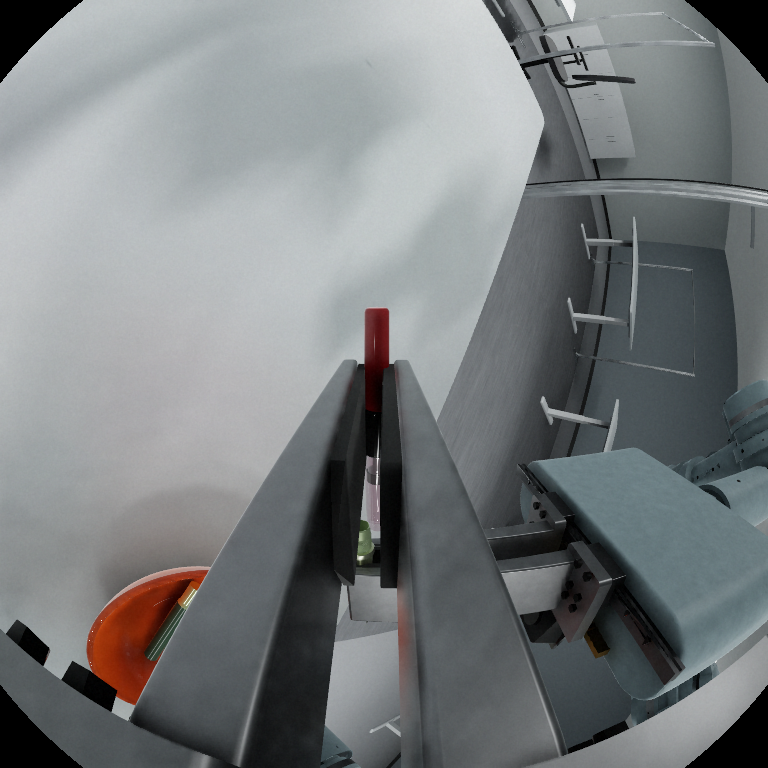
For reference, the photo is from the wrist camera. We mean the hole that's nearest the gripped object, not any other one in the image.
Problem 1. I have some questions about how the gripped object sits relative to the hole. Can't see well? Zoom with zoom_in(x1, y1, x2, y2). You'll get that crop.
zoom_in(330, 420, 490, 580)
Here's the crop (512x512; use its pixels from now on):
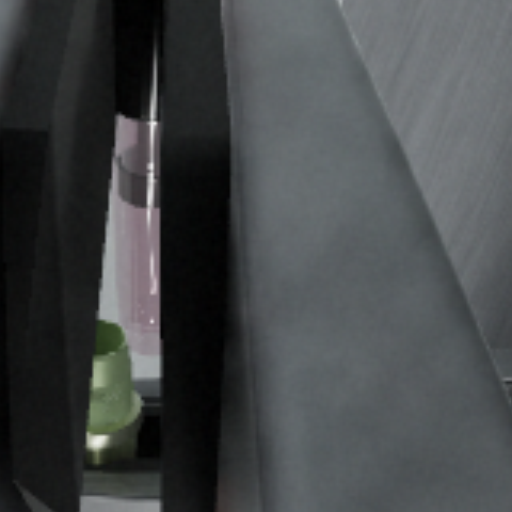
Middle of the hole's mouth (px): [92, 338]
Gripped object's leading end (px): [151, 339]
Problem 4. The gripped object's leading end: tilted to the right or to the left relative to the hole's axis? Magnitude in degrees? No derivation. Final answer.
0°
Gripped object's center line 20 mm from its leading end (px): [150, 186]
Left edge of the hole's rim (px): [61, 338]
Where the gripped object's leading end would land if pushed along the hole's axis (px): [152, 380]
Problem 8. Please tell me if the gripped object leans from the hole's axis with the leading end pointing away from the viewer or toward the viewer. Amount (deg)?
5° away
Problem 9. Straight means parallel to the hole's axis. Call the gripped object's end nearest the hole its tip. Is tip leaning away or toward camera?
away
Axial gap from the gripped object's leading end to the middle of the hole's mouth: 5.8 mm
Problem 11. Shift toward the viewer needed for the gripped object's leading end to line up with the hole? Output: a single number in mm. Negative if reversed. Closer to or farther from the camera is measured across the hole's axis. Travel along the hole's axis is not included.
-8.2
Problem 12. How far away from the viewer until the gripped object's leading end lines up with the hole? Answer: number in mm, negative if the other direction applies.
8.2
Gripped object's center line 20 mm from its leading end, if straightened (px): [151, 176]
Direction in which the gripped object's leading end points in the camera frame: [0.00, 0.95, 0.31]
